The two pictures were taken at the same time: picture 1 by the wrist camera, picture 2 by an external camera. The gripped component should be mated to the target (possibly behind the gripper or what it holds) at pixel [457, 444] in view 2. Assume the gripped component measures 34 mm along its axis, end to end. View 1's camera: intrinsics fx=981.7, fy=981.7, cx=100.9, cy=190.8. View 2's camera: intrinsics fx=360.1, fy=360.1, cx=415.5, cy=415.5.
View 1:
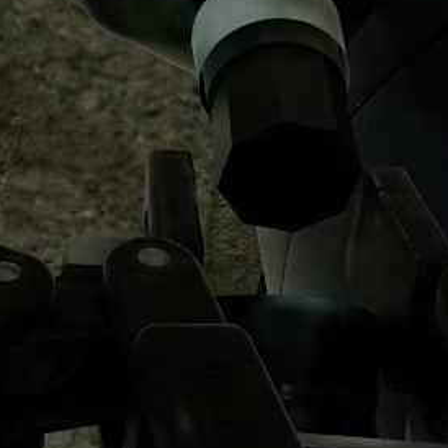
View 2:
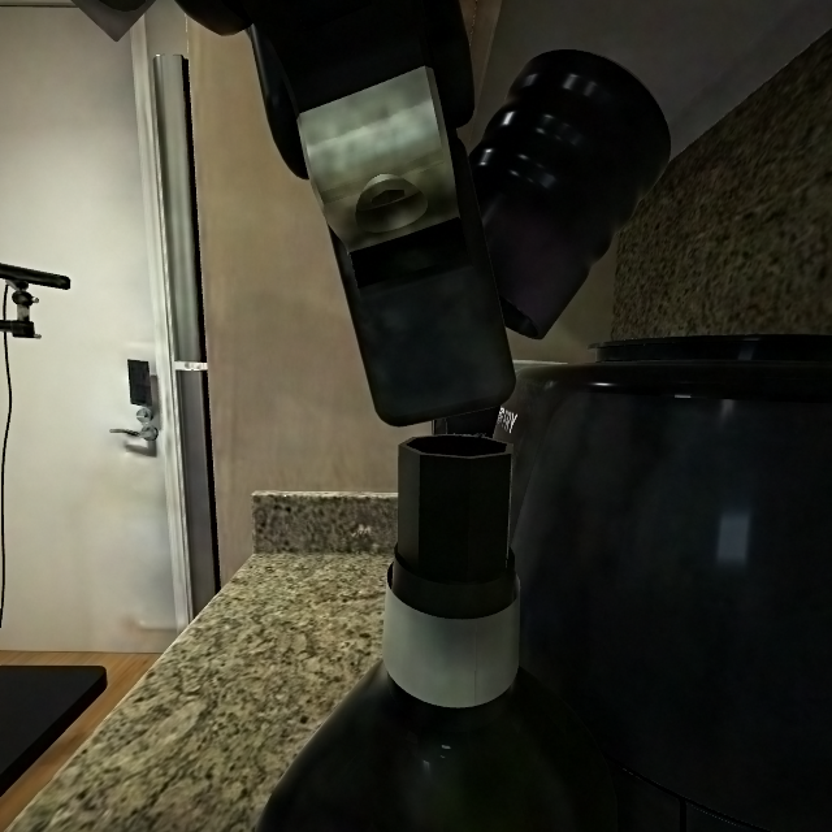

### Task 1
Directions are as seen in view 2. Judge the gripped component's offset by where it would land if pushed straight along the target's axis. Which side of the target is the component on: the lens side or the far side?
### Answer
the lens side
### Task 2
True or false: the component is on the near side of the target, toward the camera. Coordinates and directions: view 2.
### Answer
True
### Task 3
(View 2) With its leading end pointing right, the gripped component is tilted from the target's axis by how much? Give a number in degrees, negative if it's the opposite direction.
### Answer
-33
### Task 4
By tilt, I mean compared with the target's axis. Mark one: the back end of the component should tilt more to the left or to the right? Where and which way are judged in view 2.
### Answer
left
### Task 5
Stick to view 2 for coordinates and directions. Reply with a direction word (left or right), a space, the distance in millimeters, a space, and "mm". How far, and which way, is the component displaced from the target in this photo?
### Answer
right 3 mm
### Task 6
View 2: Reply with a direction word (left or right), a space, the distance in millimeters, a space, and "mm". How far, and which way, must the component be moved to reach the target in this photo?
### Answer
left 3 mm
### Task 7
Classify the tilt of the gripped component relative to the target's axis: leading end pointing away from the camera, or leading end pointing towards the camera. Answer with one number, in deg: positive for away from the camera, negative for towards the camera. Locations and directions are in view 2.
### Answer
1
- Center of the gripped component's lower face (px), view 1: x=275, y=315
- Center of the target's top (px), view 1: x=288, y=179
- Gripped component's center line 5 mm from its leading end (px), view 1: x=275, y=347
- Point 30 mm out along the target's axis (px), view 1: x=307, y=299
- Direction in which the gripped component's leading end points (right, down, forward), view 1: [0.08, -0.95, 0.30]
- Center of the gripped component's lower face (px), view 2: x=476, y=296
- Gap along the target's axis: 31 mm
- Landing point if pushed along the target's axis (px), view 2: x=471, y=449
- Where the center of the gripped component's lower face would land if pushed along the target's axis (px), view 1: x=260, y=191
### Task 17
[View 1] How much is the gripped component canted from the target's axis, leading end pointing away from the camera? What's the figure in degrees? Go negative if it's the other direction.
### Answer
-32
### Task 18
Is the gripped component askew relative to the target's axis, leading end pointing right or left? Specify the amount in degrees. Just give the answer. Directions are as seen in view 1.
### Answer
9° right
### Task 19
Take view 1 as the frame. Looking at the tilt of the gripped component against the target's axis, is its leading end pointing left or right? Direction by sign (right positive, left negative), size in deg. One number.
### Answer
9
